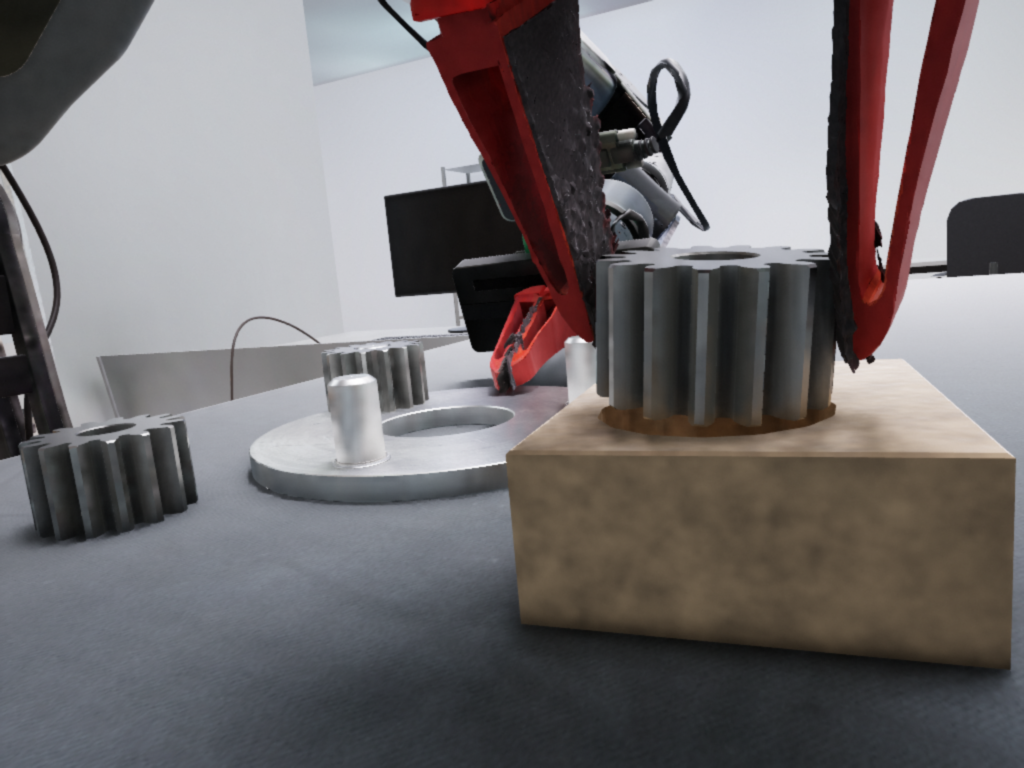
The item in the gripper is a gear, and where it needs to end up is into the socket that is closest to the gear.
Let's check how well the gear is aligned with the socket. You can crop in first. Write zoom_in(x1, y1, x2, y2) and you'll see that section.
zoom_in(470, 50, 960, 540)
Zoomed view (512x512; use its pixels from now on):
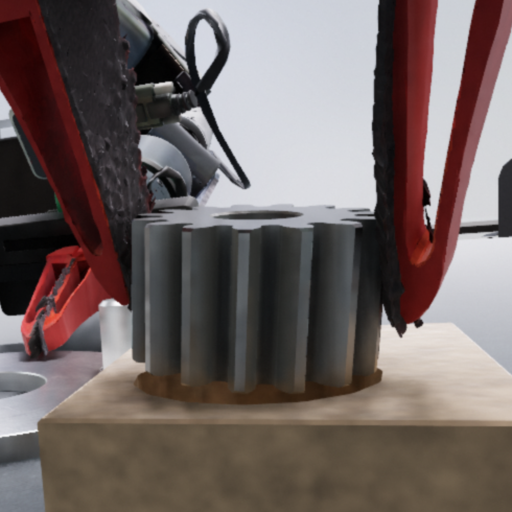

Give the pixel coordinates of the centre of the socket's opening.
(253, 375)

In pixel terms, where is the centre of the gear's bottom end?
(250, 356)

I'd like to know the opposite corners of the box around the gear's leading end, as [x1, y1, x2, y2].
[132, 328, 377, 394]

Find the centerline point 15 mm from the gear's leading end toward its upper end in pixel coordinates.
(253, 274)

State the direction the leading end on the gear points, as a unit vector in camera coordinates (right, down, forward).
[0.04, 0.96, 0.27]

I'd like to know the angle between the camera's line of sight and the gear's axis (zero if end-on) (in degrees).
74 deg

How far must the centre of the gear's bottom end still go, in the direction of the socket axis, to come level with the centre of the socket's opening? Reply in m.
0.0039 m

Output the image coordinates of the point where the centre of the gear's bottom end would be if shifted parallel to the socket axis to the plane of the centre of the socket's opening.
(251, 377)

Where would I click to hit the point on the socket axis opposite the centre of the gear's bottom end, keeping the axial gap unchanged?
(252, 354)

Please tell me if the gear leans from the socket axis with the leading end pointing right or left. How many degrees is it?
Left, 4 deg

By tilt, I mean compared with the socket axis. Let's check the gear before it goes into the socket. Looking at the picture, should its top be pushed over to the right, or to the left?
Left

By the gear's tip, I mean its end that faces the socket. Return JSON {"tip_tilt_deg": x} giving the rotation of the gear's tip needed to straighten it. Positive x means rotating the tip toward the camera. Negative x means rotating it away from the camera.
{"tip_tilt_deg": 5}

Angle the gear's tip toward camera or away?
toward

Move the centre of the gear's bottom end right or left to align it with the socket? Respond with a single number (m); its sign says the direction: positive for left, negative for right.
-0.0003

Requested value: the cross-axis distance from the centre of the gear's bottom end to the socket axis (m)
0.0023 m
